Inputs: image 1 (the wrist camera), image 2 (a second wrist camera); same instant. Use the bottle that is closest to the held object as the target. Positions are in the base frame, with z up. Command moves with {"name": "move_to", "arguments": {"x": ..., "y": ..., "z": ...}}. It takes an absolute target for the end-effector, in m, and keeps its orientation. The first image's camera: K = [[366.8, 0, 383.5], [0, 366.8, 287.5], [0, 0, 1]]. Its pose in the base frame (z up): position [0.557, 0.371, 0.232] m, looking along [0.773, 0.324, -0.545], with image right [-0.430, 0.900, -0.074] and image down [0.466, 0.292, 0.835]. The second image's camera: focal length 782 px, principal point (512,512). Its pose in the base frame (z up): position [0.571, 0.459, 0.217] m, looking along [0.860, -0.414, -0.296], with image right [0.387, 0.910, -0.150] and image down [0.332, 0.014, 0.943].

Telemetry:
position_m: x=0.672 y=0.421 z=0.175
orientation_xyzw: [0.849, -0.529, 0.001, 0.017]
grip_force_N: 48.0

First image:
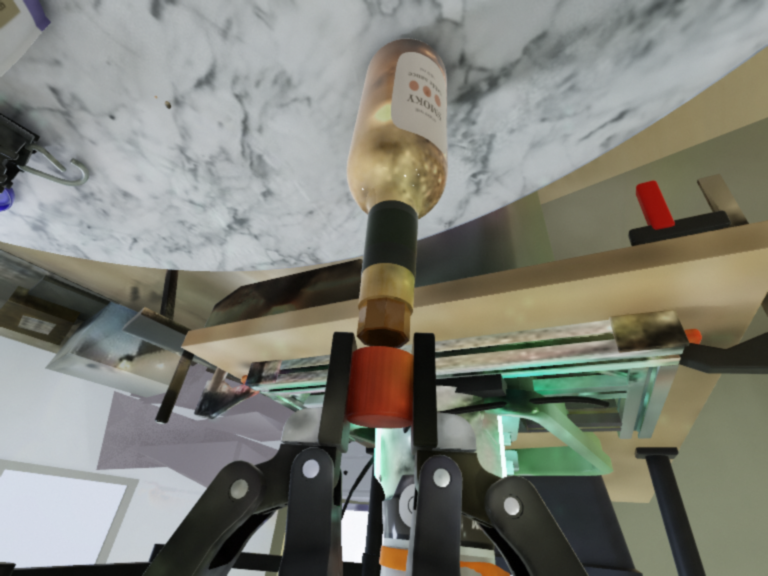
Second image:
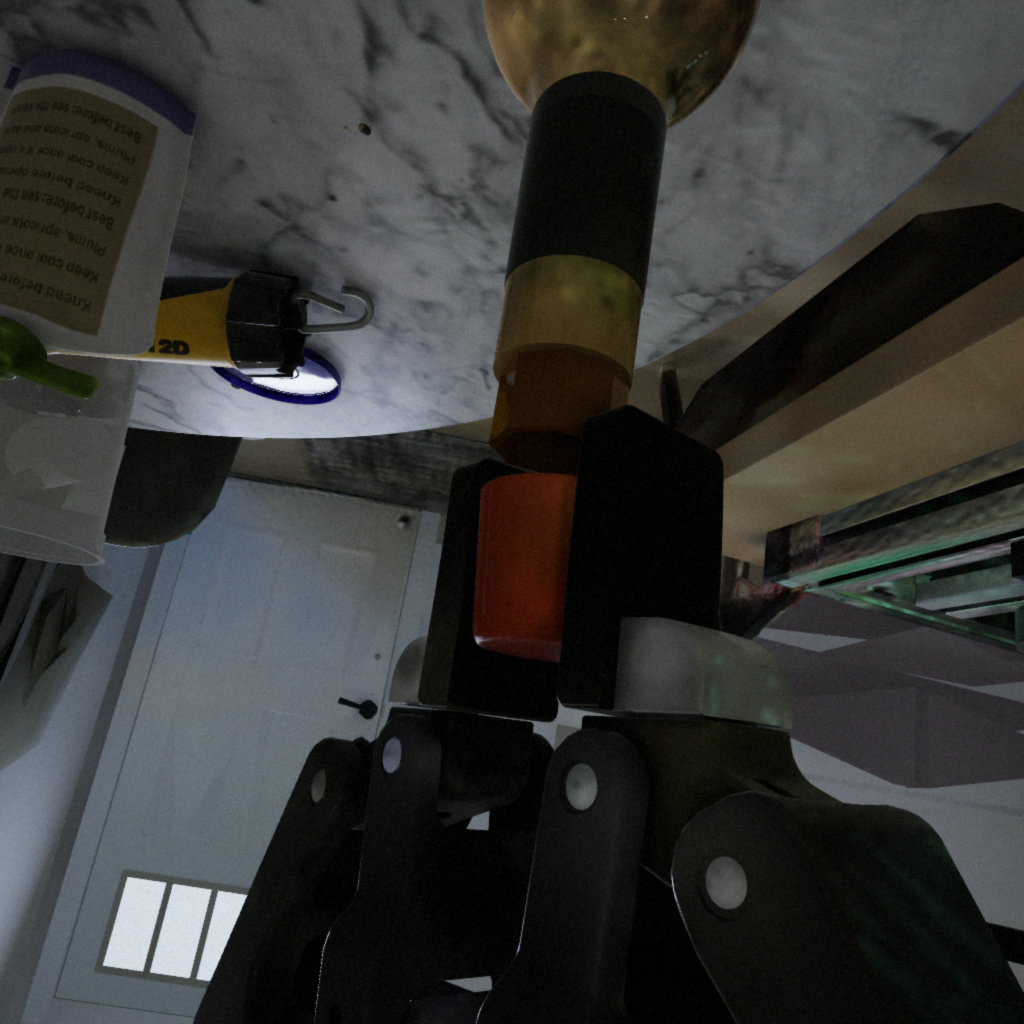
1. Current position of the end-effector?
x=0.672 y=0.421 z=0.175
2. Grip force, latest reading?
48.0 N
